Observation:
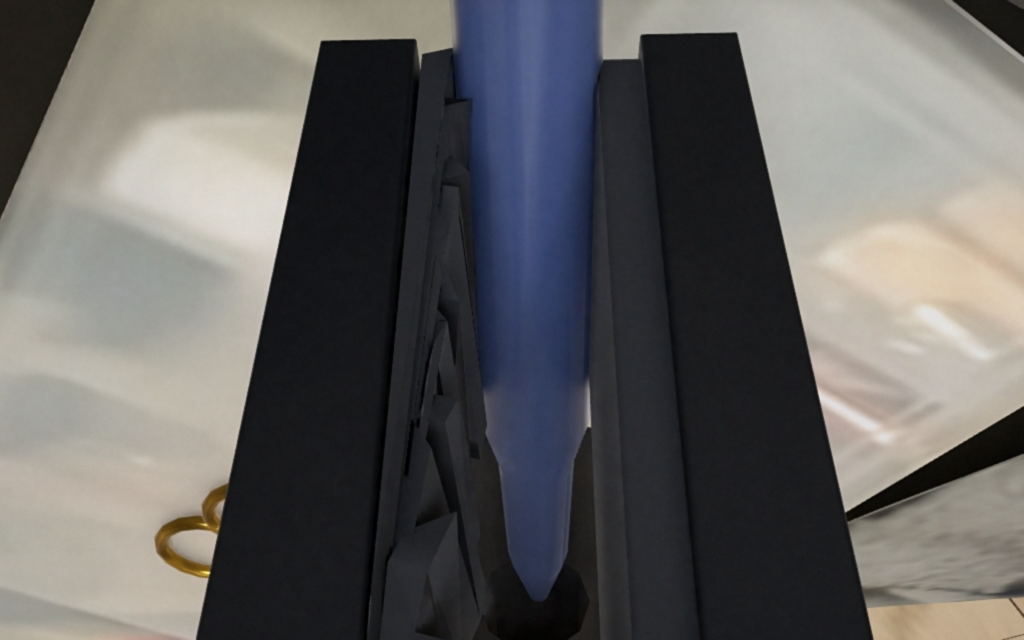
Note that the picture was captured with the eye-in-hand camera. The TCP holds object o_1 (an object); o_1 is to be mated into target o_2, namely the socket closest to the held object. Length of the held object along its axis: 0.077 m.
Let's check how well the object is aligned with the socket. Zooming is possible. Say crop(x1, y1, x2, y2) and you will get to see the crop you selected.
crop(330, 260, 710, 640)
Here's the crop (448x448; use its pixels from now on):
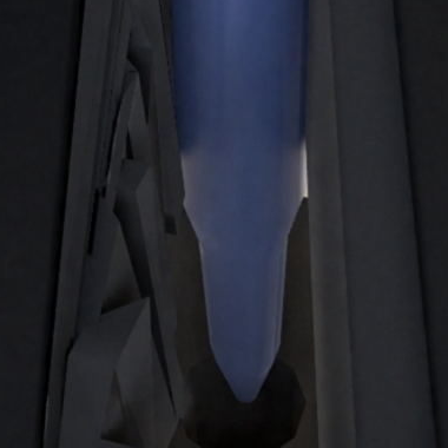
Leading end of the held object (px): (246, 393)
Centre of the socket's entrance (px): (241, 402)
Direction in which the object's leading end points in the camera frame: [0.03, 0.75, 0.66]
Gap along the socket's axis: 1.9 mm
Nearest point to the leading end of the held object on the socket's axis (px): (240, 391)
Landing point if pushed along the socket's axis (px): (246, 404)

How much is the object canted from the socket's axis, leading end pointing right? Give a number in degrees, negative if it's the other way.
-1

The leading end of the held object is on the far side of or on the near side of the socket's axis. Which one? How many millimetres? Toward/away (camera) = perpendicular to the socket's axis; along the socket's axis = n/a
Near side, 0.2 mm

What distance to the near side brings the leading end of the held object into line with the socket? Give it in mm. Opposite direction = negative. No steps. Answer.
-0.2

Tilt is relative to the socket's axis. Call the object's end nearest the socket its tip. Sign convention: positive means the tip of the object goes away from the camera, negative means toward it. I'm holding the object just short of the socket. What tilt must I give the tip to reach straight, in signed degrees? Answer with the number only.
5

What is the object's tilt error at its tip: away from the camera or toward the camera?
The tip is off by 5° toward the camera.
